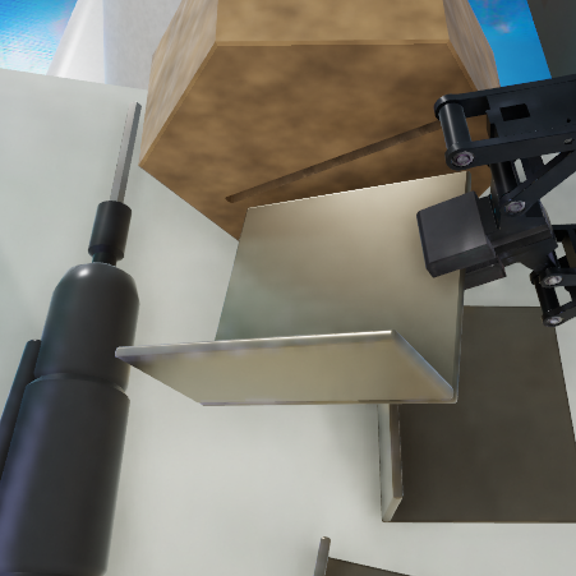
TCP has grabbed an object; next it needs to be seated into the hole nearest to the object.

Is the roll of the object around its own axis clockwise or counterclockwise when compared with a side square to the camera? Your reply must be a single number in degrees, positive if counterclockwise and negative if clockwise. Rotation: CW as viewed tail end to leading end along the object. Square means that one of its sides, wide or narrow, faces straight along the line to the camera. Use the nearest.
32

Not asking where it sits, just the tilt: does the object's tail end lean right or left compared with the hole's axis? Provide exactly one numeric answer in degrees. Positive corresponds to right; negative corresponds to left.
-11
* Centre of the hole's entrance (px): (329, 164)
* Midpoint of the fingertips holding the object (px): (424, 257)
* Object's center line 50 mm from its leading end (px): (327, 336)
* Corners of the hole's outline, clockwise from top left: (223, 197), (442, 118), (447, 126), (231, 203)

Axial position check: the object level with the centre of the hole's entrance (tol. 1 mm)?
No
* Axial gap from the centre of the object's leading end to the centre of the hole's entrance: 11.0 mm
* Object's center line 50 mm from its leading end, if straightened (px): (359, 336)
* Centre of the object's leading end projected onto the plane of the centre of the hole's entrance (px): (349, 164)
